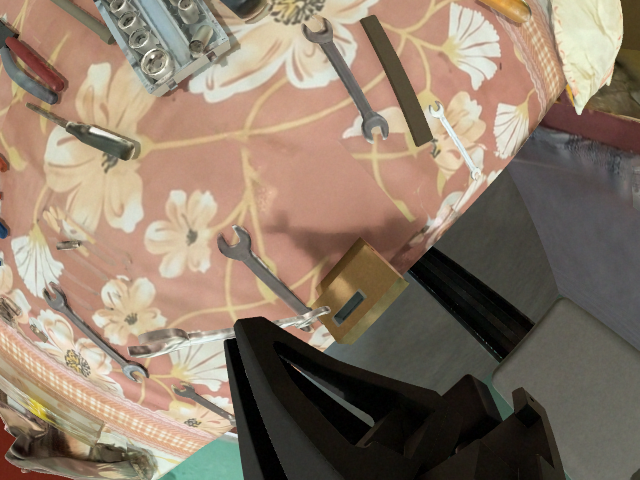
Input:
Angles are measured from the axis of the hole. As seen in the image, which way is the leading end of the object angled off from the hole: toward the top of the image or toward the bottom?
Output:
top
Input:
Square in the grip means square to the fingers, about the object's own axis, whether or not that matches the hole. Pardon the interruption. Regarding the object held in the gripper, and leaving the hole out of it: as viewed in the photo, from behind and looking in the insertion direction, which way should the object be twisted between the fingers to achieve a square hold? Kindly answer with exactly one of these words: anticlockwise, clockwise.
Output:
anticlockwise
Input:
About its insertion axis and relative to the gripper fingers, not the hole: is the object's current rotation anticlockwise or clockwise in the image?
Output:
clockwise
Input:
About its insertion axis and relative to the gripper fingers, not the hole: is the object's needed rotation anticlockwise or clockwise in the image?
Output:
anticlockwise
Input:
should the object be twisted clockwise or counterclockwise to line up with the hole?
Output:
counterclockwise
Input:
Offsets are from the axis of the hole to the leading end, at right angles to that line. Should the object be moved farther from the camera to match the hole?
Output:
Yes
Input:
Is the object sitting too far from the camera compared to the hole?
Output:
No
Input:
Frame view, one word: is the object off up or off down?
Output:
down
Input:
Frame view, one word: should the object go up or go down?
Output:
up
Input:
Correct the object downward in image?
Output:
No
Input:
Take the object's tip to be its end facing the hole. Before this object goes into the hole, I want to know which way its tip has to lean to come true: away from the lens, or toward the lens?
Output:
Toward the lens
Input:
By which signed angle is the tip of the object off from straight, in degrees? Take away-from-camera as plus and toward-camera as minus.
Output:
+6°
